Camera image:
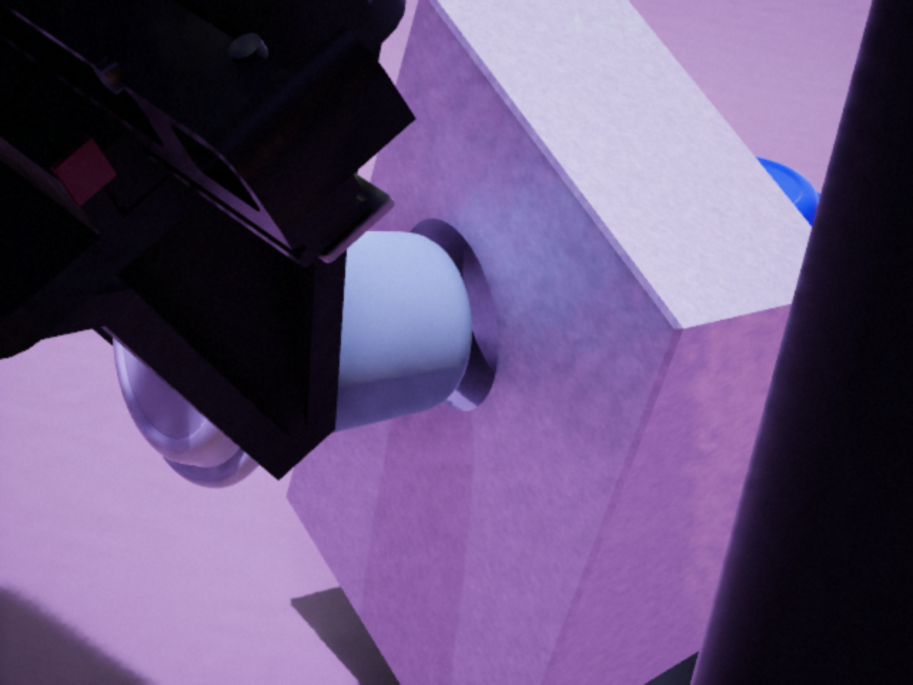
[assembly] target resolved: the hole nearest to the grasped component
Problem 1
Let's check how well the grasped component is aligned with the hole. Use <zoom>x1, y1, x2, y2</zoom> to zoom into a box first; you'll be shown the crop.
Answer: <zoom>290, 160, 640, 510</zoom>
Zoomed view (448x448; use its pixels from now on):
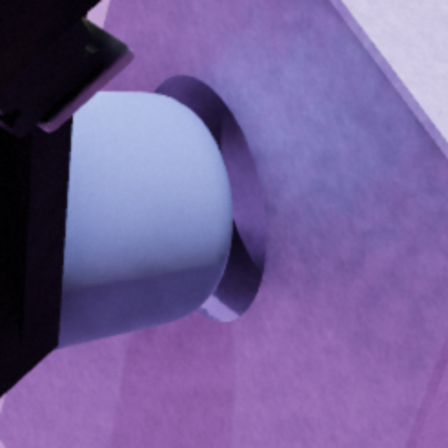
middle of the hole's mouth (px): (200, 198)
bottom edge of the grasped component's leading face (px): (187, 317)
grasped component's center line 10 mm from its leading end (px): (96, 214)
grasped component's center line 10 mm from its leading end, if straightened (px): (92, 223)
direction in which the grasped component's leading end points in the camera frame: [0.80, -0.09, 0.59]

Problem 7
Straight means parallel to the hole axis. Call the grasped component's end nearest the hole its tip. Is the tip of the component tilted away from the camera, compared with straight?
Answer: Yes

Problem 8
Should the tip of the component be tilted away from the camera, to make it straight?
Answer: No
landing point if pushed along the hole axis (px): (202, 199)
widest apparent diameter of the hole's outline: 251 px
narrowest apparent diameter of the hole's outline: 119 px
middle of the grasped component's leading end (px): (172, 206)

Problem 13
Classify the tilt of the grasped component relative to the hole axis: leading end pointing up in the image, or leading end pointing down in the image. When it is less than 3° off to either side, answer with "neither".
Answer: down

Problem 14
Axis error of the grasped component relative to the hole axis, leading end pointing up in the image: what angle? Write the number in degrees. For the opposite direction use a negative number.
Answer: -5
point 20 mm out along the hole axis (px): (40, 234)
